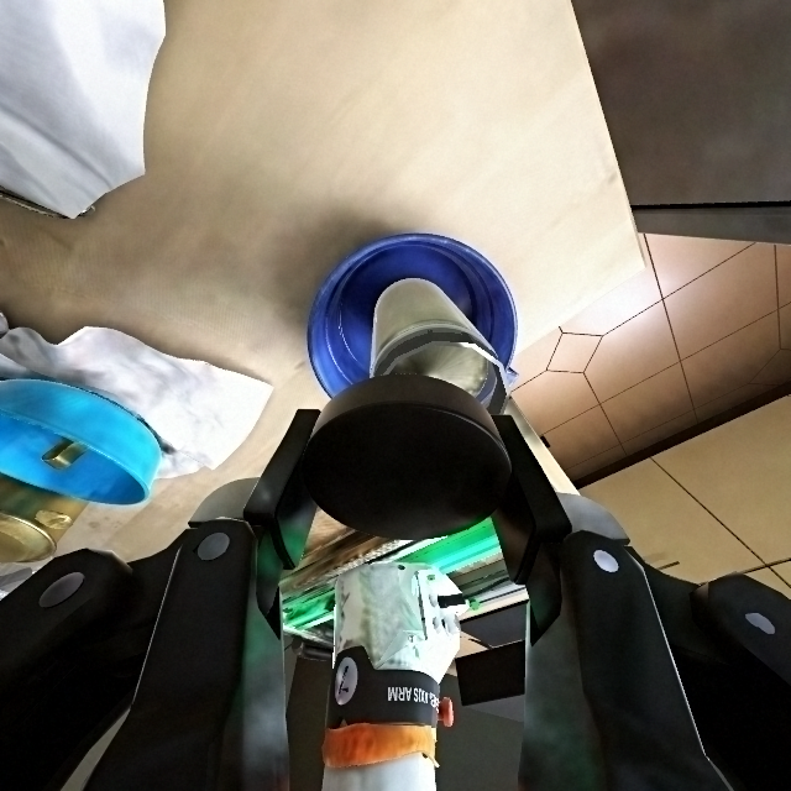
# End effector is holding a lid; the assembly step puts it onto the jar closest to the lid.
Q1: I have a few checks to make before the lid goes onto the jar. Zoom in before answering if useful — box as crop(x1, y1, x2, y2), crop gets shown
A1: crop(240, 230, 570, 560)
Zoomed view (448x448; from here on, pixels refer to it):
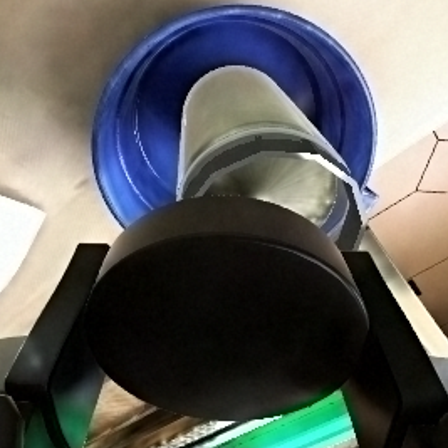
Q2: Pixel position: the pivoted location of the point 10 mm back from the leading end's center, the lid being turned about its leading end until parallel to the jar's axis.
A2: (227, 336)
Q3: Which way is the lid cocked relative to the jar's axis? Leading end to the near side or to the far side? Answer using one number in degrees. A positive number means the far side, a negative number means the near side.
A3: 1
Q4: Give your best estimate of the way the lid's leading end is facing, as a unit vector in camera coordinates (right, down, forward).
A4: [0.02, -0.55, 0.84]
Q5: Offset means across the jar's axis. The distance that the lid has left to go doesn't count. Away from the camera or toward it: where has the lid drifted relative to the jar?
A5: Away from it
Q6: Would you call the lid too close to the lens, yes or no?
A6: No
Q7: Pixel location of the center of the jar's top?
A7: (272, 237)
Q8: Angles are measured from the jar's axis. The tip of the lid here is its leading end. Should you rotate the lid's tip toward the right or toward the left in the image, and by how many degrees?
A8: Toward the left, 3°
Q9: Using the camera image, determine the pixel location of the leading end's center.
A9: (224, 298)
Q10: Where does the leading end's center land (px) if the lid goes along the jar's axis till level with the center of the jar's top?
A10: (220, 250)
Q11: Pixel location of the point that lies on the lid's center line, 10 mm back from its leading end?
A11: (224, 336)
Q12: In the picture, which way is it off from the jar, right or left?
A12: left
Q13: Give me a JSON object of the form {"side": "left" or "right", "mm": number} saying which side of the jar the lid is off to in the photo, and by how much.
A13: {"side": "left", "mm": 13.3}
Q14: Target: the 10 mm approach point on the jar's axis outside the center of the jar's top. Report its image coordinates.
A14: (280, 263)
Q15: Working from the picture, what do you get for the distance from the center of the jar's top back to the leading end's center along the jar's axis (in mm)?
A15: 17.0 mm
